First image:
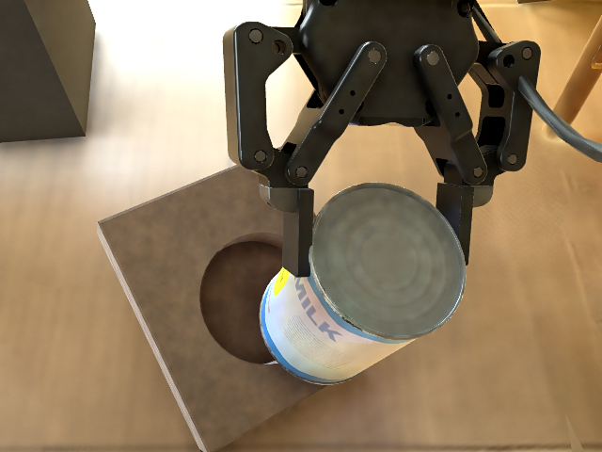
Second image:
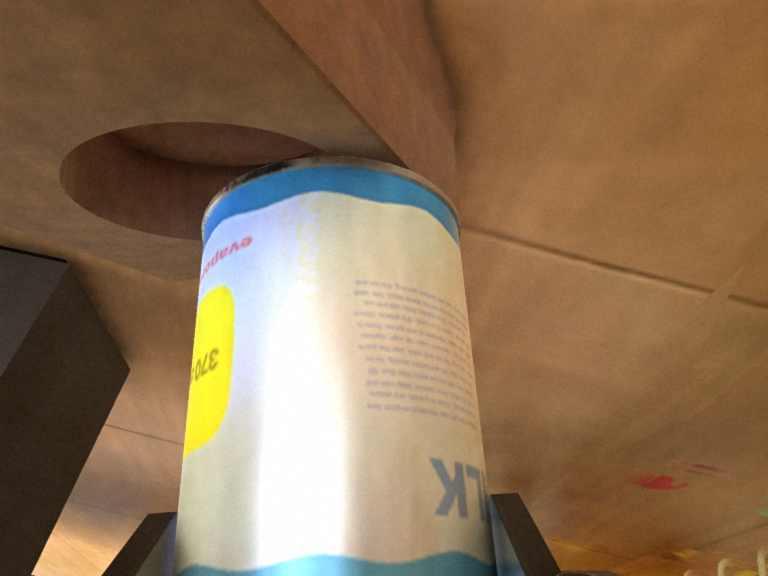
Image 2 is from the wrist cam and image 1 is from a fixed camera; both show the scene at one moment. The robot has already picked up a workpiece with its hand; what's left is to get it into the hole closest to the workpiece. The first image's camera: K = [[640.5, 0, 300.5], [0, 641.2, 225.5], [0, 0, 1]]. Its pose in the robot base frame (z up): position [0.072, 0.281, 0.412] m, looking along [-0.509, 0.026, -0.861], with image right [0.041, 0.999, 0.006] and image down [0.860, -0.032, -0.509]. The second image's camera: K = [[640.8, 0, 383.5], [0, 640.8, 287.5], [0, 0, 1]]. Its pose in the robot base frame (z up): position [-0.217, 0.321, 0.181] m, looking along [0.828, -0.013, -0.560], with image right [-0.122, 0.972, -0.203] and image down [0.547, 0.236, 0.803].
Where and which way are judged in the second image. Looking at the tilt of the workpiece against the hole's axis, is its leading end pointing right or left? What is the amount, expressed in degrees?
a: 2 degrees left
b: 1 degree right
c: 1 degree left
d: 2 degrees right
d
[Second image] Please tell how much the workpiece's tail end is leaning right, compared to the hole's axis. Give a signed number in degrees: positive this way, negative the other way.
-2
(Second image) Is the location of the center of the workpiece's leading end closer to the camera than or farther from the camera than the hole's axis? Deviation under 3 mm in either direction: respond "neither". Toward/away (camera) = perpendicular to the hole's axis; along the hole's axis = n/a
Farther
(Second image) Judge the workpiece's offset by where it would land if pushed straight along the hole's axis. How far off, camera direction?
11.1 mm too far from the camera.
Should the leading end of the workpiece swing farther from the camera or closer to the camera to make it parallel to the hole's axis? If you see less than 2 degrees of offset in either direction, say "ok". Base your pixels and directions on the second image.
Closer
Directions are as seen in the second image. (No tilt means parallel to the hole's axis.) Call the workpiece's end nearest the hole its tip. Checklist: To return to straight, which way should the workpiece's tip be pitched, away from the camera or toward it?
The tip should be pitched 12° toward the camera.
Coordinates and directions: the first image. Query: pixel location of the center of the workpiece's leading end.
[321, 320]
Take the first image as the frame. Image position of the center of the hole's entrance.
[265, 296]
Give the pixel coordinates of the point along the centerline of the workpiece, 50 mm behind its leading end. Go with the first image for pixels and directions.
[351, 292]
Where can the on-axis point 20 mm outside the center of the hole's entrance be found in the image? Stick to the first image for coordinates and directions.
[274, 292]
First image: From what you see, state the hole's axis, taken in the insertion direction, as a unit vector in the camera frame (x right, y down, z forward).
[-0.30, 0.21, 0.93]
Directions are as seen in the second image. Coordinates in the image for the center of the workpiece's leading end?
[333, 235]
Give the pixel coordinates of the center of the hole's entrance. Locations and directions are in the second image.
[215, 194]
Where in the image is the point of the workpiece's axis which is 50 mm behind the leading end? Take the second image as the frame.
[335, 401]
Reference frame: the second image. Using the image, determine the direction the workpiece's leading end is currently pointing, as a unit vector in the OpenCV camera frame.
[-0.05, -0.89, 0.45]
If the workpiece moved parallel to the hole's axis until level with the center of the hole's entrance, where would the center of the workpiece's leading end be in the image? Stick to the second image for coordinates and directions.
[332, 210]
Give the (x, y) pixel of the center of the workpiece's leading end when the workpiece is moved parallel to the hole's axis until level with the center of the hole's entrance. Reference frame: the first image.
[317, 321]
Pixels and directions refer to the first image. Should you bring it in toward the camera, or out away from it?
In toward the camera
